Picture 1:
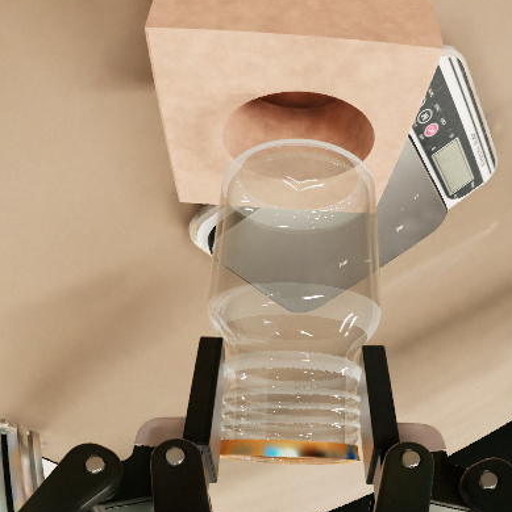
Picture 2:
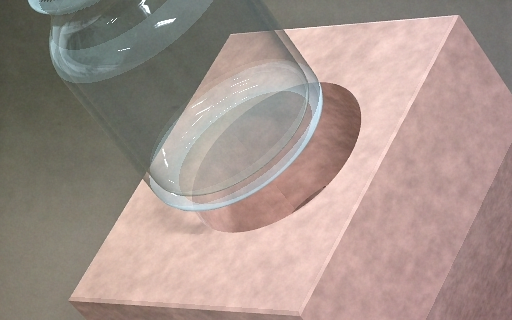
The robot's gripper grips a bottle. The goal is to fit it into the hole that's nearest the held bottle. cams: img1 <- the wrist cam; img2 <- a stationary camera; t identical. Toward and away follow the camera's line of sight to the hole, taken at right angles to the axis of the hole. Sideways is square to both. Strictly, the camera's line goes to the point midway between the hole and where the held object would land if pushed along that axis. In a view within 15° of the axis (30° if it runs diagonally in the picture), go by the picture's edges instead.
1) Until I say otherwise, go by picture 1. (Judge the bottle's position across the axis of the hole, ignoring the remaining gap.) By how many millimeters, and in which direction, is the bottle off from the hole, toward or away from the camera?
7.1 mm away from the camera
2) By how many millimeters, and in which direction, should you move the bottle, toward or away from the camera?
7.1 mm toward the camera
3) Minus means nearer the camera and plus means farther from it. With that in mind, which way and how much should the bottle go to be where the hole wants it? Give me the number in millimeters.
-7.1 mm
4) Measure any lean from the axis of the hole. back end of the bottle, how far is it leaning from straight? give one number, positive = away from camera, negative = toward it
-3°
